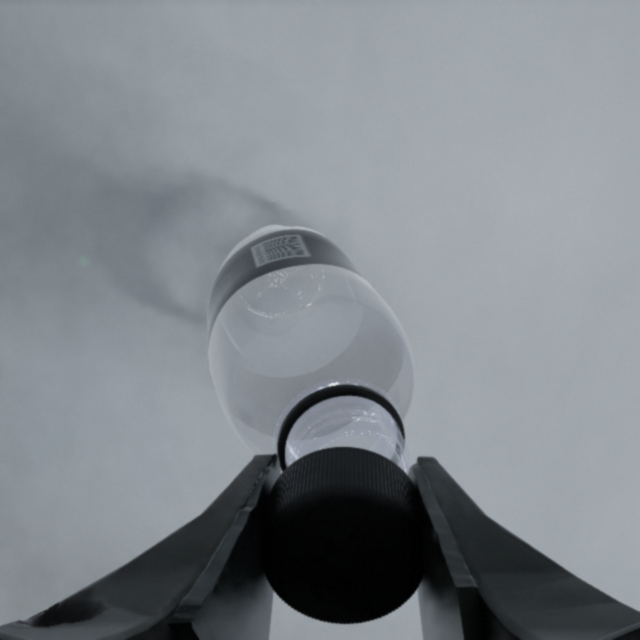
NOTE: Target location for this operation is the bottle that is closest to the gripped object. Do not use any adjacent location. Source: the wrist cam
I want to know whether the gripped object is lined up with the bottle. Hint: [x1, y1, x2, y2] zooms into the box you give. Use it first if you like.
[200, 360, 470, 630]
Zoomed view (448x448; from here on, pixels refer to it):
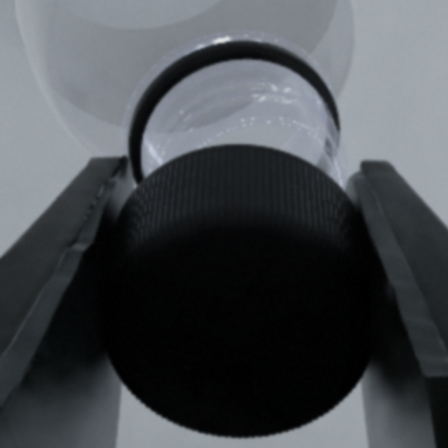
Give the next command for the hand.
Tilt the gripped object's back end 11° right and 4° away from the camera, pivoting on its leading end. Shift the gripped object 4.4 mm right and 4.7 mm away from the camera. Then slide it straight on.
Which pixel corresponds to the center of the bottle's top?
x=257, y=198
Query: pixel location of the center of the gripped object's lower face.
x=239, y=254
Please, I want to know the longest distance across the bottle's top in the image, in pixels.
188
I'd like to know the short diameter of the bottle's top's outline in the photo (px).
156
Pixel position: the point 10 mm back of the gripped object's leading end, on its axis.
x=238, y=310
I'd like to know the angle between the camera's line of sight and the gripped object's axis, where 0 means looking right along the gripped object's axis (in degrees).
36
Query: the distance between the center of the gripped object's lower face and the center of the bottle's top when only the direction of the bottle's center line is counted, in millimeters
15.6
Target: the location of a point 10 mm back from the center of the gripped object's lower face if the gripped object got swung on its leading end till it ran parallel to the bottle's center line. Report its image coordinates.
x=257, y=309
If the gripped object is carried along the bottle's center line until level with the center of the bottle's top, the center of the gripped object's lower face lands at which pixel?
x=215, y=181
